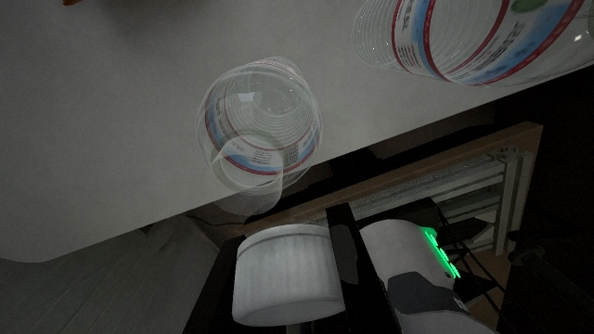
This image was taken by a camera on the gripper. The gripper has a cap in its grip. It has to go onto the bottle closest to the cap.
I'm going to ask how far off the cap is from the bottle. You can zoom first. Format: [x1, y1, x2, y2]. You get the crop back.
[120, 34, 420, 334]
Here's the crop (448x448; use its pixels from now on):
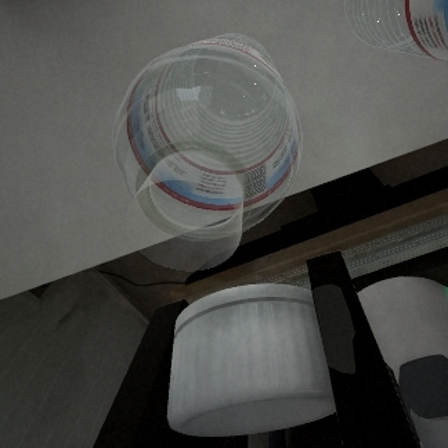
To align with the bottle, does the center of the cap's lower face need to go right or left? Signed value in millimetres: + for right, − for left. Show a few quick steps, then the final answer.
Leading end at x=253, y=324, bottle at x=195, y=197
Gap along the axis ≈ 29.3 mm
Pushed straight on, it lands at x=253, y=227
Its miss has a component of 61.4 px right
Scale that way ≈ 3.8 px/mm
Offset = 61.4 / 3.8 = 16.2 mm
Answer: -16.2
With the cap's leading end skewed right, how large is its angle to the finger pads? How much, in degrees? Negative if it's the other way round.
-1
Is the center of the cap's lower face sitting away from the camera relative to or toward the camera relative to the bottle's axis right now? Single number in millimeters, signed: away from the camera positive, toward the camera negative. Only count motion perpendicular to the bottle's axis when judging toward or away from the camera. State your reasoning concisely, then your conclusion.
Leading end at x=253, y=324, bottle at x=195, y=197
Gap along the axis ≈ 29.3 mm
Pushed straight on, it lands at x=253, y=227
Its miss has a component of 22.4 px away from the camera
Scale that way ≈ 3.1 px/mm
Offset = 22.4 / 3.1 = 7.2 mm
Answer: +7.2
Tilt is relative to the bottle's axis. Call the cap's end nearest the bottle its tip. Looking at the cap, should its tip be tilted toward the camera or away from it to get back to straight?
away
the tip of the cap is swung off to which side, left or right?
left
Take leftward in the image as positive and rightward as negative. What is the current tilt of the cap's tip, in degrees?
7°
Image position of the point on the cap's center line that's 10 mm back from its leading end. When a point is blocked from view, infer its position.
x=259, y=385
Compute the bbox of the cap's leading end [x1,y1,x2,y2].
[175, 283, 327, 352]
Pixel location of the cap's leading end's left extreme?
x=175, y=327
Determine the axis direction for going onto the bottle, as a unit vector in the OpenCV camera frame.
[-0.03, -0.52, 0.85]
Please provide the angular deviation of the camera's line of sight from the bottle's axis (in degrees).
33°
